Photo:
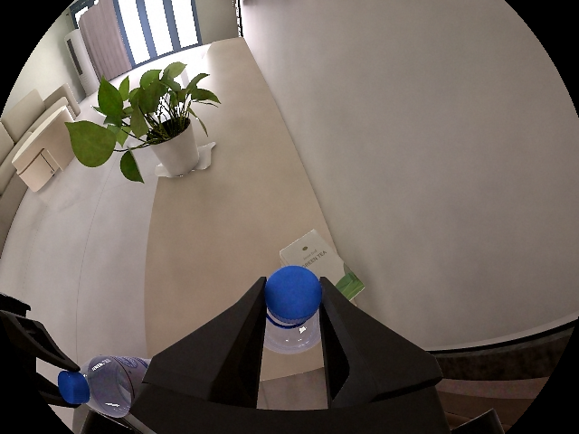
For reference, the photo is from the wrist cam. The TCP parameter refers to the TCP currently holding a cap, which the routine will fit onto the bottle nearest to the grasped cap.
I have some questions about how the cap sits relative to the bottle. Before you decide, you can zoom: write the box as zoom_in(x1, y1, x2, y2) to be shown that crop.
zoom_in(250, 240, 350, 340)
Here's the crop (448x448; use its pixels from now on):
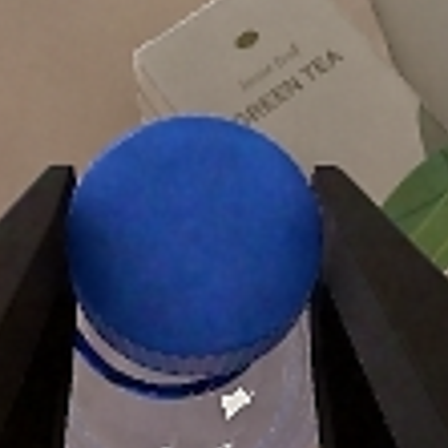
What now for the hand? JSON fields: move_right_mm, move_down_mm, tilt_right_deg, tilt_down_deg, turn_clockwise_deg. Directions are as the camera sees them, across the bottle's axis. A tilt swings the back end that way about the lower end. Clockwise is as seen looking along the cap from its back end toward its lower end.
{"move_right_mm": -3.0, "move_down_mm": 1.7, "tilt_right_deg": -1, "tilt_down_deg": 3, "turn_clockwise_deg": 0}
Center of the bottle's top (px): [168, 278]
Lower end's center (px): [192, 258]
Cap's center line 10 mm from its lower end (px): [194, 236]
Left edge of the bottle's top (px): [65, 276]
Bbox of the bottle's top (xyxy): [67, 182, 270, 377]
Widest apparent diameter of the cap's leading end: 244 px
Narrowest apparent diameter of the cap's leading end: 229 px
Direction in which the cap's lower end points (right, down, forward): [0.00, 0.59, 0.80]
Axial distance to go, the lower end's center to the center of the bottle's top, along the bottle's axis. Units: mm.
Hard to tell when looking along the axis: about 2 to 15 mm. A look from the side would help.
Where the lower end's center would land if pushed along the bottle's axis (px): [192, 264]
